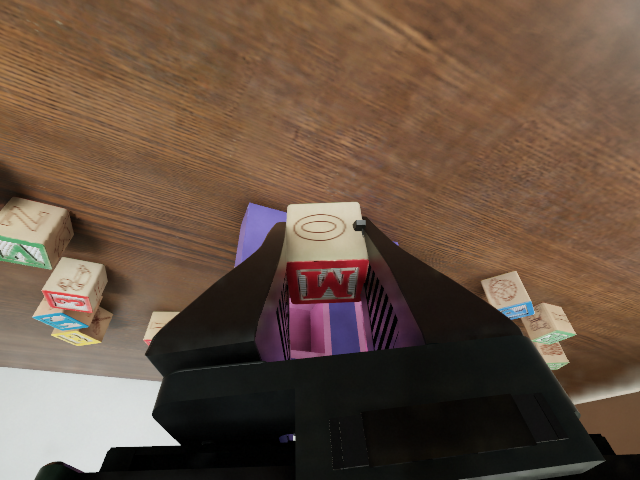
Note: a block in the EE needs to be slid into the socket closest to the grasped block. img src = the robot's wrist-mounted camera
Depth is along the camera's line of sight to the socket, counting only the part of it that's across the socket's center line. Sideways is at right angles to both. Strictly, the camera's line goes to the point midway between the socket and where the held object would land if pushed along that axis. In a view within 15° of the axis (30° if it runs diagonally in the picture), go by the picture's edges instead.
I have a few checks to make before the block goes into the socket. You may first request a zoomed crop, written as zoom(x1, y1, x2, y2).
zoom(230, 200, 420, 390)
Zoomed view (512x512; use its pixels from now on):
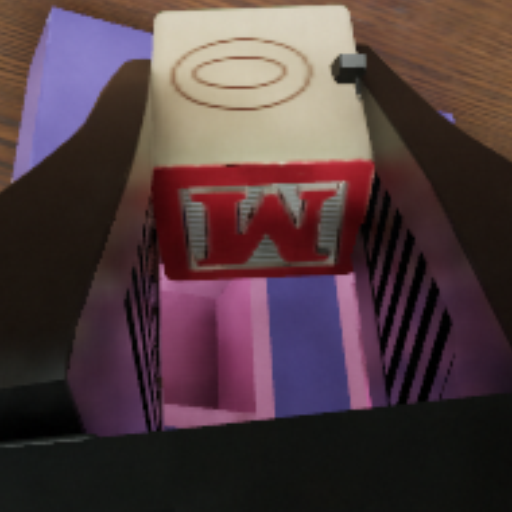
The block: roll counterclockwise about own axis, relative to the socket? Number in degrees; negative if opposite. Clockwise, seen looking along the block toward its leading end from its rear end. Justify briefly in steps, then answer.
Across its leading end, its midline runs from (168, 202) to (346, 196)
Matched to the socket, that would run from (168, 204) to (346, 194)
So it's rolled about 1° clockwise
So: -1
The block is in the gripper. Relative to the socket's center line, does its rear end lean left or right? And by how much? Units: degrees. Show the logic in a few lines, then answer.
Leading end at (257, 199)
20 mm back along its center line: (256, 123)
If it were straight, that would be at (313, 132)
The difference has a component of 48.5 px left
At about 6.69 px/mm, that's 48.5 / 6.69 = 7.2 mm
Its rear end leans asin(7.2 / 20) = 21° that way, so its leading end points right
So: 21 degrees left
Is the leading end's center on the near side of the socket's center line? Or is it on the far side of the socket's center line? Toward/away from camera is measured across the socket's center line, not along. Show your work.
Leading end at (257, 199), socket at (177, 323)
Gap along the axis ≈ 37.5 mm
Pushed straight in, it lands at (178, 294)
Its miss has a component of 21.5 px to the far side
Scale that way ≈ 4.44 px/mm
Offset = 21.5 / 4.44 = 4.8 mm
So: Far side
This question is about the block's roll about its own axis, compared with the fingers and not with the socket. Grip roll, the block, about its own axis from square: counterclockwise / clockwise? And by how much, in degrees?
0 degrees
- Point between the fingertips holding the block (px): (252, 86)
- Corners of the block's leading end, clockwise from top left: (170, 133), (336, 126), (357, 275), (165, 283)
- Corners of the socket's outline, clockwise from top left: (103, 237), (248, 263), (256, 414), (91, 395)
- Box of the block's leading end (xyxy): [165, 126, 357, 283]
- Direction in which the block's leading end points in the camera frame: [0.02, 0.65, 0.76]
